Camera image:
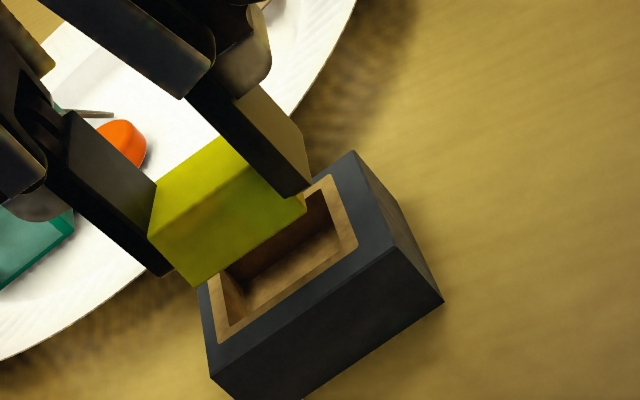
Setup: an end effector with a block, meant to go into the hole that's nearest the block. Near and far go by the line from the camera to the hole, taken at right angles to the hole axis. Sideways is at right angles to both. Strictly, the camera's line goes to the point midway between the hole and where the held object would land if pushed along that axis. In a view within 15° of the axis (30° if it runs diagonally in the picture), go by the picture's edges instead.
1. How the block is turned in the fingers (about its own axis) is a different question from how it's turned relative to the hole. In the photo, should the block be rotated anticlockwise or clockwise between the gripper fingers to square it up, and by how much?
It should be rotated 6.0° clockwise between the fingers.
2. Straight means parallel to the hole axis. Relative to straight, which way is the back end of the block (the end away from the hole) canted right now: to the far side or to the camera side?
Far side
